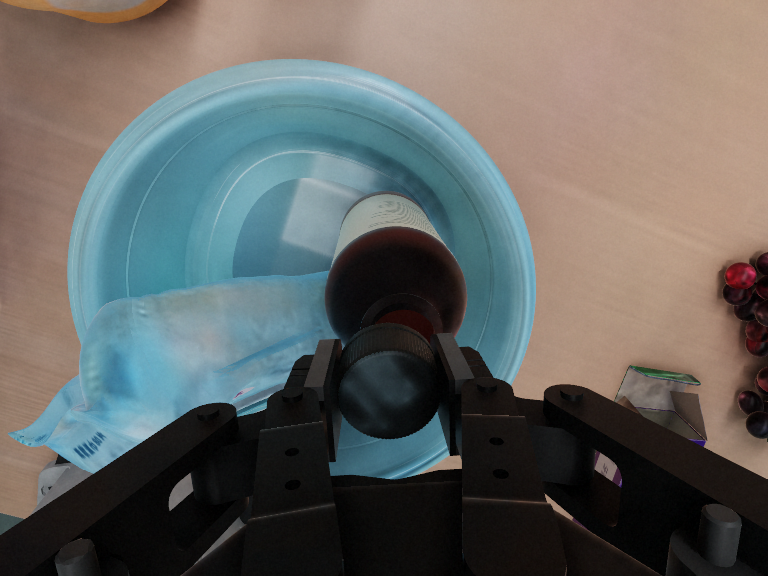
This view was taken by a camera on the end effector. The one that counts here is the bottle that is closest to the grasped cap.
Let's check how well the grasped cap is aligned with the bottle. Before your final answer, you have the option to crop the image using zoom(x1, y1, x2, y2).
zoom(290, 240, 500, 450)
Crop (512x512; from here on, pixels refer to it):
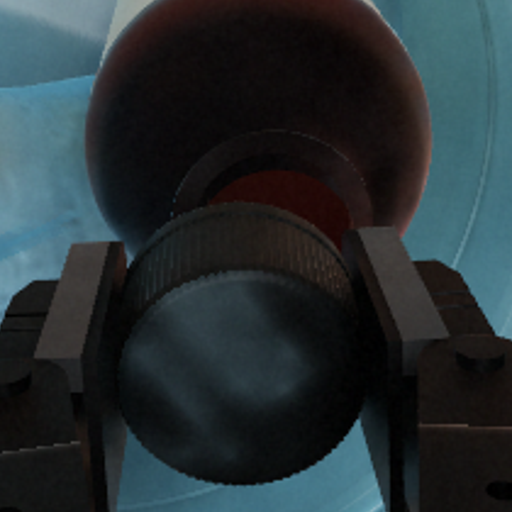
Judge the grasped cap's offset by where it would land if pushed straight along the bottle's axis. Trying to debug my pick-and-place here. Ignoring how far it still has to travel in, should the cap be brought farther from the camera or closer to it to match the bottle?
Farther
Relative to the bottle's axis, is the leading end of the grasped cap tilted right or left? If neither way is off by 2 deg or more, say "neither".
neither
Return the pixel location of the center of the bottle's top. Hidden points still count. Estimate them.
(271, 226)
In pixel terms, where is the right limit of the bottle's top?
(373, 215)
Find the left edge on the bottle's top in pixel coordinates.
(170, 238)
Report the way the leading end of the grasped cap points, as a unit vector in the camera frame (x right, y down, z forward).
[-0.02, -0.34, 0.94]
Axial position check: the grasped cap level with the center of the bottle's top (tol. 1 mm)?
No
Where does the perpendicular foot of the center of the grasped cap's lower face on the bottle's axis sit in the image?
(288, 334)
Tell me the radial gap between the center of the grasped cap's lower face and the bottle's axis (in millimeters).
7.6 mm
